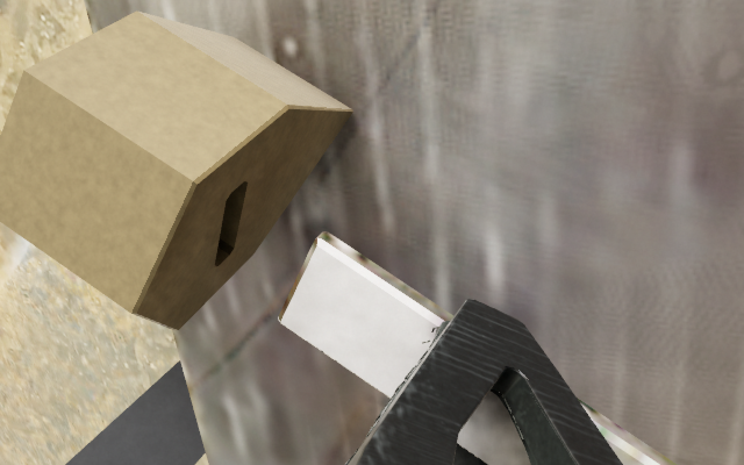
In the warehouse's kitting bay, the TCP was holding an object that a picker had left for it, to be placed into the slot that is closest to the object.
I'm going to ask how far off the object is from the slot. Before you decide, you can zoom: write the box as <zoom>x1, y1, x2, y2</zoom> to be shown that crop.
<zoom>170, 100, 480, 410</zoom>
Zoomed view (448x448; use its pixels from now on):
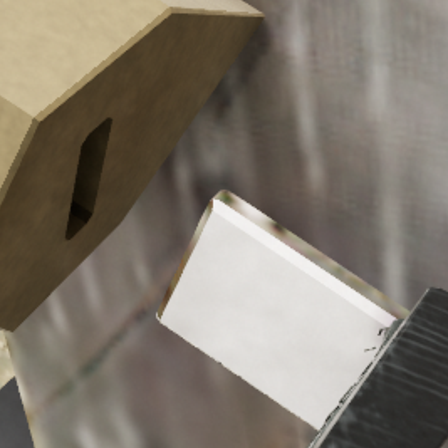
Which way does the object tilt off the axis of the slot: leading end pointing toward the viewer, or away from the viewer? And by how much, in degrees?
toward, 5°
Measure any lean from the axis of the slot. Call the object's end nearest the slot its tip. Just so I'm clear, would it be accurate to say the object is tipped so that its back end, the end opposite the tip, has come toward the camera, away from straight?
No
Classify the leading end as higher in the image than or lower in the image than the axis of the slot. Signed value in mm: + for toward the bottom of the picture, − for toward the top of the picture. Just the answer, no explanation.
0.5
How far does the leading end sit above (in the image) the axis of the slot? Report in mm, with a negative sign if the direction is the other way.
-0.5
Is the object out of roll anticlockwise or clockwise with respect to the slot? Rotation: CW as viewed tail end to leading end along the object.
clockwise
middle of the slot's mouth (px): [87, 182]
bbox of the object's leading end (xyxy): [149, 187, 221, 310]
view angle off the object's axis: 84°
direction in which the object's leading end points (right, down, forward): [-0.83, -0.55, 0.06]
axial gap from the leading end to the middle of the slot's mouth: 15.2 mm
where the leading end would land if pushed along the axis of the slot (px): [85, 186]
